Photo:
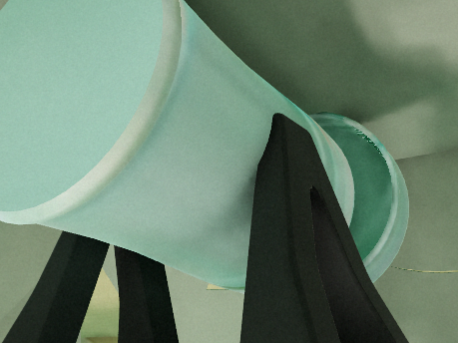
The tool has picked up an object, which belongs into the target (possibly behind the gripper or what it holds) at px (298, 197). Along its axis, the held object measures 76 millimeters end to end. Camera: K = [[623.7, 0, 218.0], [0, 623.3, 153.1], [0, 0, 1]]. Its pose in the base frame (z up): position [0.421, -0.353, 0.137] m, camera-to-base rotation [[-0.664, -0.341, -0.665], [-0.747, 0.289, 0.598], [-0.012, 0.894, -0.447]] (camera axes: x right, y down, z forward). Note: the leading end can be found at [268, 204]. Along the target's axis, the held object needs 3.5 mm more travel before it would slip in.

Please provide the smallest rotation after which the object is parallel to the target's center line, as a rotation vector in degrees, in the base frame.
[1, 2, -8]

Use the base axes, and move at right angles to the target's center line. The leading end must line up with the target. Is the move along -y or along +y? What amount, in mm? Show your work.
Move right ≈ 7.1 mm, along [-0.28, -0.96, -0.01]
Move toward the bottom of the picture ≈ -2.0 mm, along [0.00, -0.01, 1.00]
y: 7.1 × -0.96 + -2.0 × -0.01 = -6.8 mm
Answer: -y, 6.8 mm

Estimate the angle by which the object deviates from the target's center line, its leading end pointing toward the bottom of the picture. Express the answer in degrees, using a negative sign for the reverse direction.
-2

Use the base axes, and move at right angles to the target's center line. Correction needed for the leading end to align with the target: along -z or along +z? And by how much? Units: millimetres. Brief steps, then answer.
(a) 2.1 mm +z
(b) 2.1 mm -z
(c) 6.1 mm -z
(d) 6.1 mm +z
Move right ≈ 7.1 mm, along [-0.28, -0.96, -0.01]
Move toward the bottom of the picture ≈ -2.0 mm, along [0.00, -0.01, 1.00]
z: 7.1 × -0.01 + -2.0 × 1.0 = -2.1 mm
Answer: b

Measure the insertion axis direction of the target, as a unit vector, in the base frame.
[-0.96, 0.28, 0.00]

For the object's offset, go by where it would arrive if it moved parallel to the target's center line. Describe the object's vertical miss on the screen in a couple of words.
Too far down

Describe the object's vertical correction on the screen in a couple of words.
Move it up

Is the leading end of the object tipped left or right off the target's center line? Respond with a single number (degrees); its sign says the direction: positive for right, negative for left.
8

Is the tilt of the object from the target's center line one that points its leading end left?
no
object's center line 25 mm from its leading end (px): [215, 172]
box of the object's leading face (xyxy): [193, 120, 354, 296]
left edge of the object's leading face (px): [193, 221]
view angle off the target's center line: 28°
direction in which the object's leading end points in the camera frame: [0.54, 0.35, 0.77]
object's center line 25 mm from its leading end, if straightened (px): [228, 166]
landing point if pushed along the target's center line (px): [272, 209]
